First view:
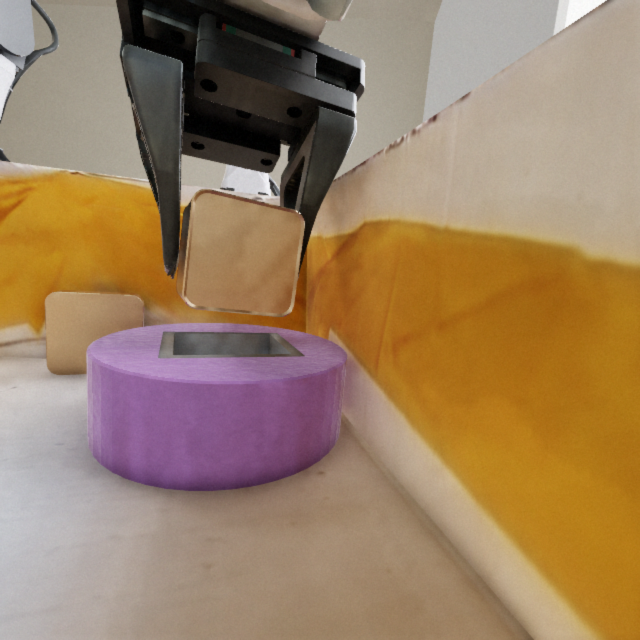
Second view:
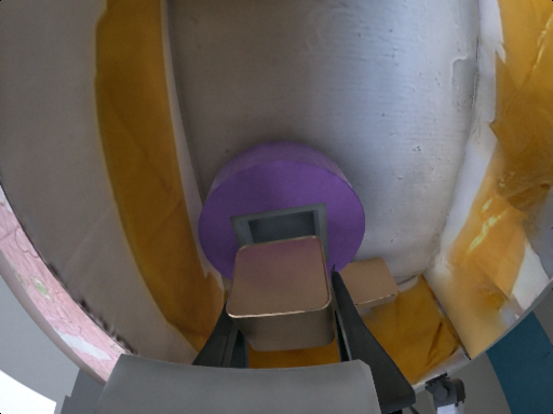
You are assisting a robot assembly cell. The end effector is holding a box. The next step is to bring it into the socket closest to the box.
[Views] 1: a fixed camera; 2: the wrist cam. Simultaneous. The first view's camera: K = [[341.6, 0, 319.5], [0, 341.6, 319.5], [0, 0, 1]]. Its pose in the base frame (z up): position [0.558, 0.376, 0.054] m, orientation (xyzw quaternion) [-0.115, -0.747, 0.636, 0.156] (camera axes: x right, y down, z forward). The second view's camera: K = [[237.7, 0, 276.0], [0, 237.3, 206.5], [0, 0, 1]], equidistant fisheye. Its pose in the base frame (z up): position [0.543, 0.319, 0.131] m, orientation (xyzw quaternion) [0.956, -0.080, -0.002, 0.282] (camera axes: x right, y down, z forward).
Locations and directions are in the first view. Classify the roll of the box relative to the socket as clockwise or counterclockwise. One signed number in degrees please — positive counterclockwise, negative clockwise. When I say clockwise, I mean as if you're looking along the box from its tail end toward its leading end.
+3

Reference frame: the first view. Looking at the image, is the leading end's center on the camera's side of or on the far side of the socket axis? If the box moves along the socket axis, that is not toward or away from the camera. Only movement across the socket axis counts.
Far side

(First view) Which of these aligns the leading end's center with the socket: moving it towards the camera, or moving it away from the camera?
Towards

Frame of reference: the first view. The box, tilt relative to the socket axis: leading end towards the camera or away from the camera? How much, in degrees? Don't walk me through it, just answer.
Towards, 1°

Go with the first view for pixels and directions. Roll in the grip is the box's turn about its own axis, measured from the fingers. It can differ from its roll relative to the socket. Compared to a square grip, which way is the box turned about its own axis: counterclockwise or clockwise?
Counterclockwise

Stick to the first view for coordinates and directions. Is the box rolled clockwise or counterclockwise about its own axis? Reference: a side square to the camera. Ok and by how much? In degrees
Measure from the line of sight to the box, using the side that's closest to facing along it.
Counterclockwise, 12°

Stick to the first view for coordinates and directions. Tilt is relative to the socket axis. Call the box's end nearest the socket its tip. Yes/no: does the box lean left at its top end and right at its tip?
no
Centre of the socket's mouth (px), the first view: [229, 342]
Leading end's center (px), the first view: [231, 308]
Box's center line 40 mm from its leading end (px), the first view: [241, 220]
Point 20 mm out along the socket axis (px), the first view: [231, 299]
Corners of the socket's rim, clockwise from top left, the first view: [174, 333], [270, 334], [292, 353], [171, 355]
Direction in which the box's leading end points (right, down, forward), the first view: [-0.14, 0.98, 0.11]
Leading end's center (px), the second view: [285, 263]
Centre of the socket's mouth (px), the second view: [283, 241]
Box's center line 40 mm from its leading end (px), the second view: [285, 323]
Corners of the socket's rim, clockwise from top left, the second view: [238, 221], [318, 209], [321, 258], [253, 268]
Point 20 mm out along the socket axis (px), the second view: [285, 264]
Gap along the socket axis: 15.3 mm
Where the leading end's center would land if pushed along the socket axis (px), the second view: [283, 246]
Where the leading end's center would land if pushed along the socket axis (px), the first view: [229, 341]
